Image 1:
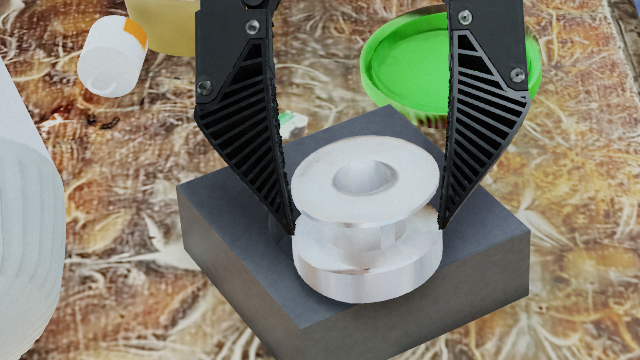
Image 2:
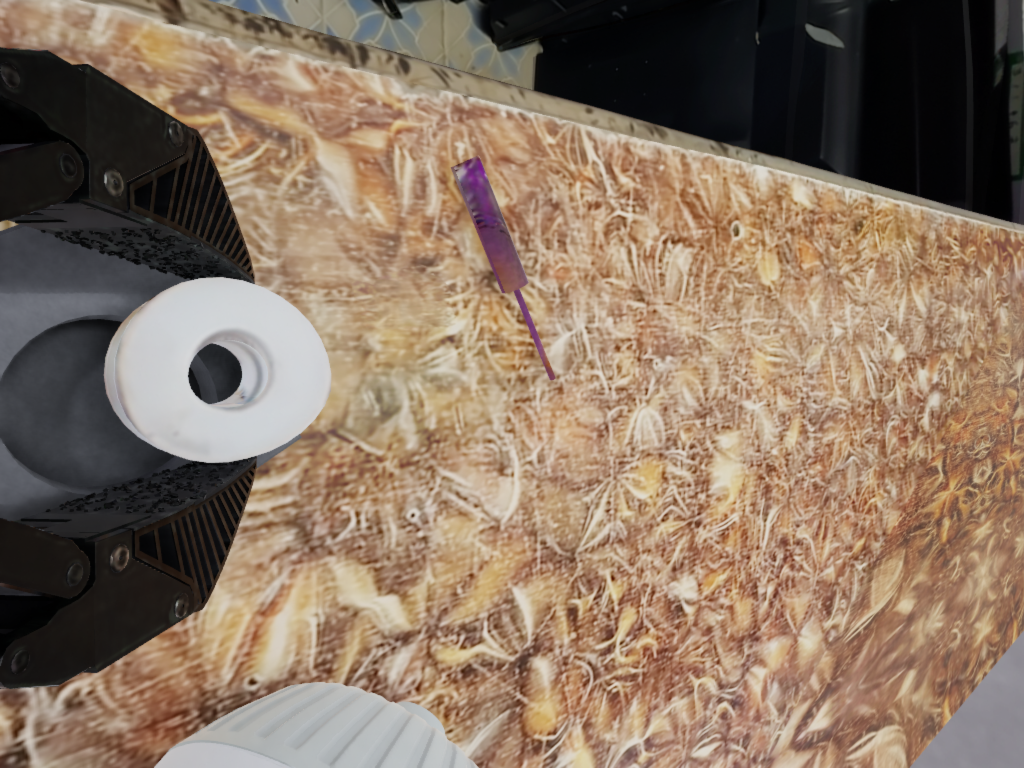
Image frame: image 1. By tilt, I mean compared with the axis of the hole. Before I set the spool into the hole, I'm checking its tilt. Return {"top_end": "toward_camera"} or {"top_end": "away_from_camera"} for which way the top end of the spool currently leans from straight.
{"top_end": "away_from_camera"}
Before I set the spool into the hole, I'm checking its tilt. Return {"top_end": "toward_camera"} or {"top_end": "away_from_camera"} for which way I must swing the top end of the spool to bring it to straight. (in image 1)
{"top_end": "toward_camera"}
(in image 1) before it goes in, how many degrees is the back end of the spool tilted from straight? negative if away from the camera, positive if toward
-4°
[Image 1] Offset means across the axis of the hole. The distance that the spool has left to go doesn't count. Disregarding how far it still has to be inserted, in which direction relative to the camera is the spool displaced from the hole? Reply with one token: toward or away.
toward
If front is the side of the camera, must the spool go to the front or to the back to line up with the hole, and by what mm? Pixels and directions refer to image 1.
To the back, 24.0 mm.
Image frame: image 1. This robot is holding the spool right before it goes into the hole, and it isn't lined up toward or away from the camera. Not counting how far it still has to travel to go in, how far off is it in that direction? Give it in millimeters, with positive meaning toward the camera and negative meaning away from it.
+24.0 mm
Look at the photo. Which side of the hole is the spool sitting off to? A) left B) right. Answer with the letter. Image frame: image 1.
B
